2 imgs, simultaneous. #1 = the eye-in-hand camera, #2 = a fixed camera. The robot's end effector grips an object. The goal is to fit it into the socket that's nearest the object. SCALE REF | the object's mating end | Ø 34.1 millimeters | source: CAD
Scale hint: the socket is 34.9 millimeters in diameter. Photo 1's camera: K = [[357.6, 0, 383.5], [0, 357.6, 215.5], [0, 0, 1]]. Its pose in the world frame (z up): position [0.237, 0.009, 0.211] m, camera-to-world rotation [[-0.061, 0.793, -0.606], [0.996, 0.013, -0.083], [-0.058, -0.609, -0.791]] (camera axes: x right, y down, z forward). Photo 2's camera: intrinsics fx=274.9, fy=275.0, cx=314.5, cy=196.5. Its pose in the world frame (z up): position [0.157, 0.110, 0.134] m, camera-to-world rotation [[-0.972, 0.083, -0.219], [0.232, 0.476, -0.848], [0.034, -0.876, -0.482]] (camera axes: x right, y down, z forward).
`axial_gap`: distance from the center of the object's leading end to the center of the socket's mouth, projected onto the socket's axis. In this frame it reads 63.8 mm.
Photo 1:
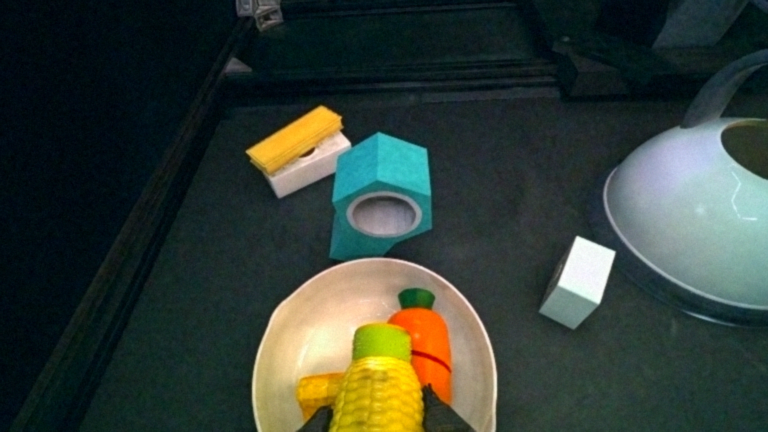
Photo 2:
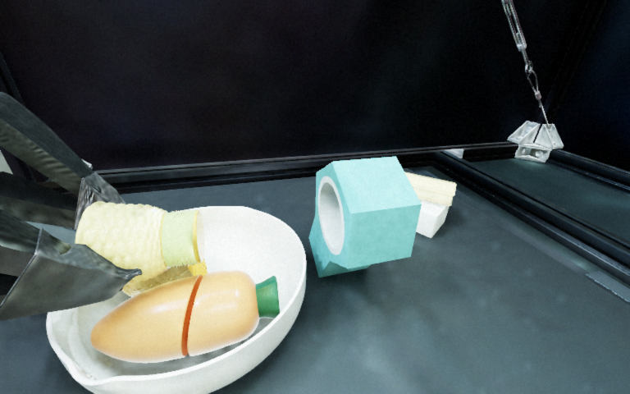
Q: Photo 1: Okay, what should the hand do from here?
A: Shift the object 2.5 mm nearer to the camera. Then slide it straight in.
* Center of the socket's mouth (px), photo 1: [384, 216]
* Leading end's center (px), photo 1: [382, 333]
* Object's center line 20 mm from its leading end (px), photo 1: [380, 381]
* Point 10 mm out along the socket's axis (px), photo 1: [384, 231]
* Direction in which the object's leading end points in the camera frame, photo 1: [0.03, -0.78, 0.63]
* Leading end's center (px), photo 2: [201, 236]
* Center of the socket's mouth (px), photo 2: [329, 215]
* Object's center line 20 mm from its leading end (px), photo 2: [153, 241]
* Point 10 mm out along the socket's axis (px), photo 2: [311, 217]
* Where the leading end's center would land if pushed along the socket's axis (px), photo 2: [328, 218]
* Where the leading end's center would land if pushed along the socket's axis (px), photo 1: [383, 219]
